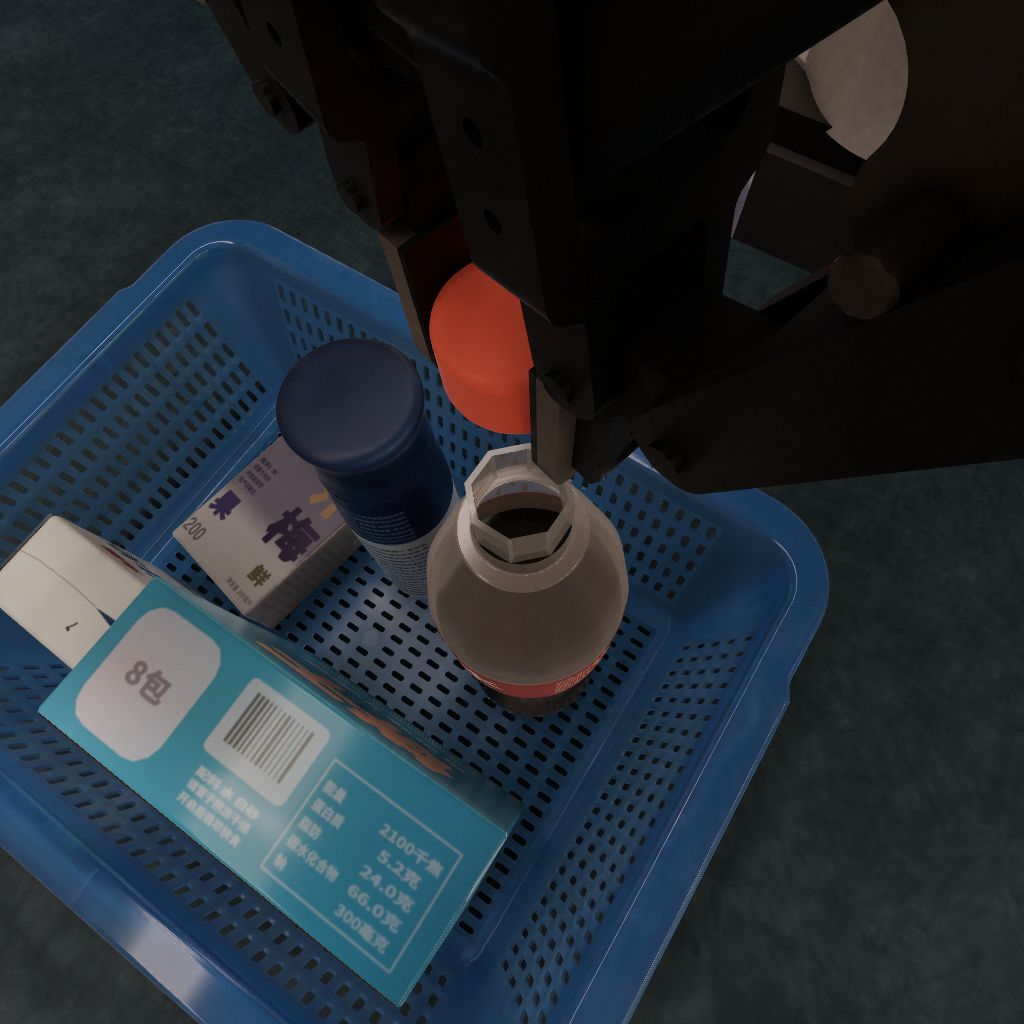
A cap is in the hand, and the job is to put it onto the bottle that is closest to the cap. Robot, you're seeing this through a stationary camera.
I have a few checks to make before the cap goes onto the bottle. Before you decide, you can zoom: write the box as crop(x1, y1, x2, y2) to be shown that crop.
crop(330, 230, 710, 610)
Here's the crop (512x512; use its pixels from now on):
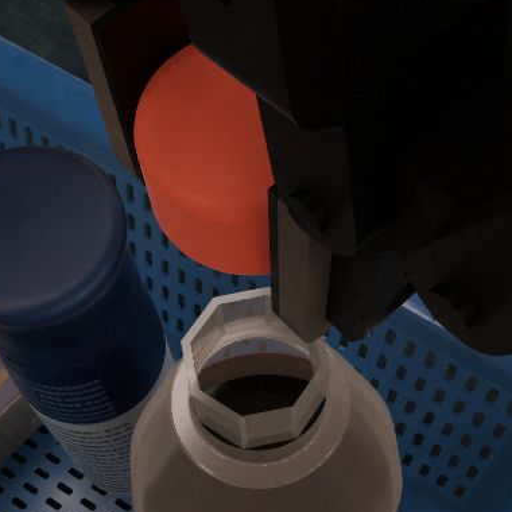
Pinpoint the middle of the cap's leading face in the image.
(253, 187)
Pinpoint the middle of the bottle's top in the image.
(254, 354)
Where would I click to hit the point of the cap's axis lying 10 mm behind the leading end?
(249, 146)
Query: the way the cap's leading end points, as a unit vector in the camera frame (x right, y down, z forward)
[0.06, 0.35, 0.93]
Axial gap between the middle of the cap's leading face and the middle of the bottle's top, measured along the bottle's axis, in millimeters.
22.3 mm
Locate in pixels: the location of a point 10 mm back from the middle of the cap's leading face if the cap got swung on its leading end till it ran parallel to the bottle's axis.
(250, 146)
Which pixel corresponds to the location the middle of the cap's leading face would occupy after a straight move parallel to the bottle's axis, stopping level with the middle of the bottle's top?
(258, 261)
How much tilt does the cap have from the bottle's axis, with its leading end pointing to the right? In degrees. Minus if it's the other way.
1
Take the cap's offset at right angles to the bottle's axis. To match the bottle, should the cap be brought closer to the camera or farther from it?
Closer
